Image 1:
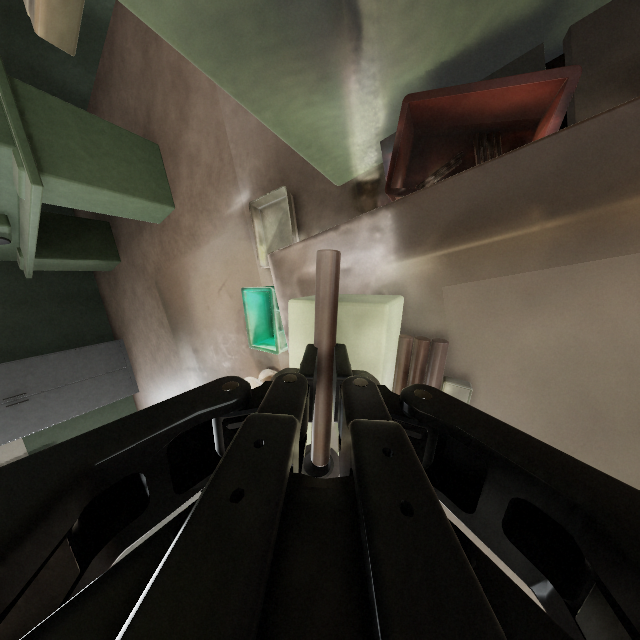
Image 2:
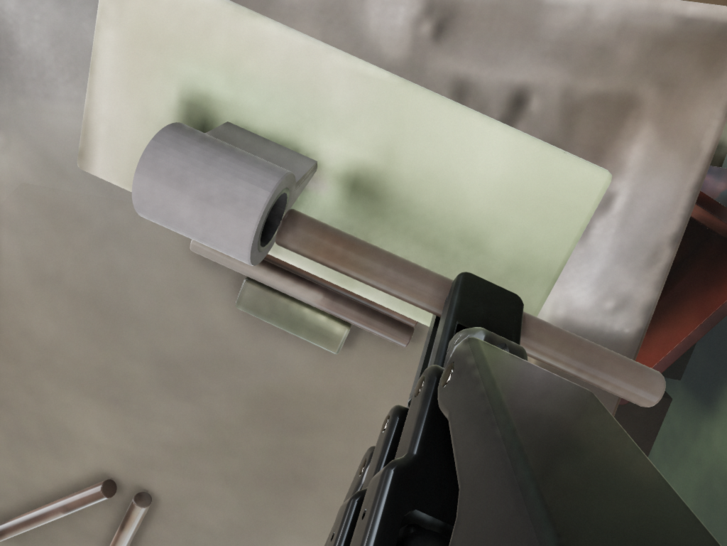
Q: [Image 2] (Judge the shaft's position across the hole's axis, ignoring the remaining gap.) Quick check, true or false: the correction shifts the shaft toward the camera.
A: True
